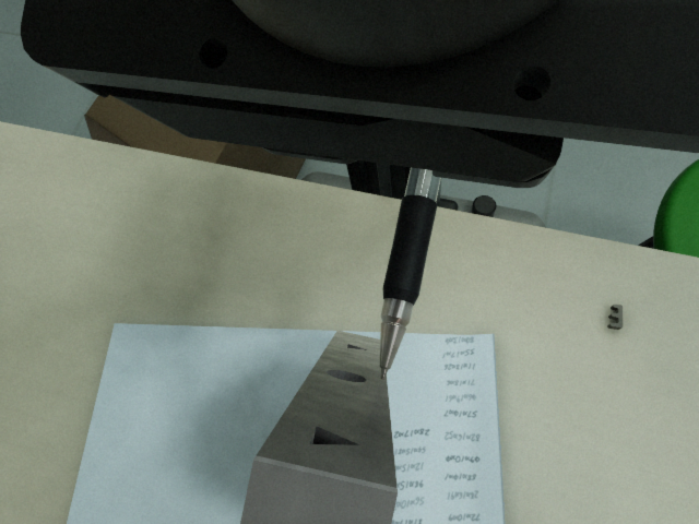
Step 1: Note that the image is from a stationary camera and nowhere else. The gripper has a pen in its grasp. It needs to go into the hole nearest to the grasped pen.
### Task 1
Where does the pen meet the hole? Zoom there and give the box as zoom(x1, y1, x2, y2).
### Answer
zoom(280, 220, 470, 410)
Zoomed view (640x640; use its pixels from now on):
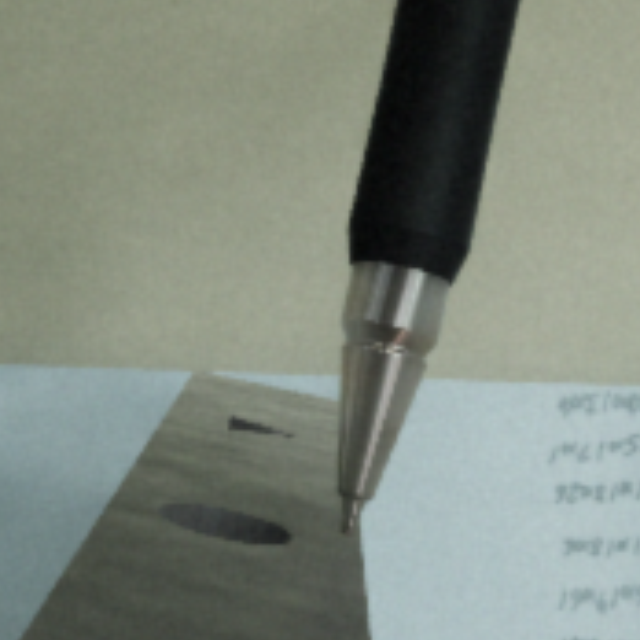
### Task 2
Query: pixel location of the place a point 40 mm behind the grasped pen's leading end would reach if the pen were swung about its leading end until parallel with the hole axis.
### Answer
(445, 55)
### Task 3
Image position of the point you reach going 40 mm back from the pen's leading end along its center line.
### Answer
(442, 75)
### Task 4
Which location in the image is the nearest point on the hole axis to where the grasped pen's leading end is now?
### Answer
(228, 507)
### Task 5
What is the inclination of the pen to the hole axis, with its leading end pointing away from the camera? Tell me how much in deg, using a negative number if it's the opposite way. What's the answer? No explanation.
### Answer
-13
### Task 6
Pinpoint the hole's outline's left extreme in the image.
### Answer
(158, 508)
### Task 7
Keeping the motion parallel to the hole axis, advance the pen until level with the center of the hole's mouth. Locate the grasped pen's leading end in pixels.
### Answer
(343, 552)
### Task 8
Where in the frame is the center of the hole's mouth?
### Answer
(225, 523)
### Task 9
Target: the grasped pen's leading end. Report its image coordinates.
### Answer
(346, 535)
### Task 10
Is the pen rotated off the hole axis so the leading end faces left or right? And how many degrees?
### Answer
left, 1 degree
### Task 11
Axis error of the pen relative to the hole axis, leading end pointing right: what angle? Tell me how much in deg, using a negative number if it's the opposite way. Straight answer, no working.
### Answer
-1
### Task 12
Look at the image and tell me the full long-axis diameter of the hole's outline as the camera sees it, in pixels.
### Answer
138 px
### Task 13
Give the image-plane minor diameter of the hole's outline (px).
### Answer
30 px
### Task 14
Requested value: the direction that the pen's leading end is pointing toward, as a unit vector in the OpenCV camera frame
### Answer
[-0.22, 0.95, -0.23]
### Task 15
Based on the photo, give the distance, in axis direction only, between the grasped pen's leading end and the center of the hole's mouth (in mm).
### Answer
1 mm
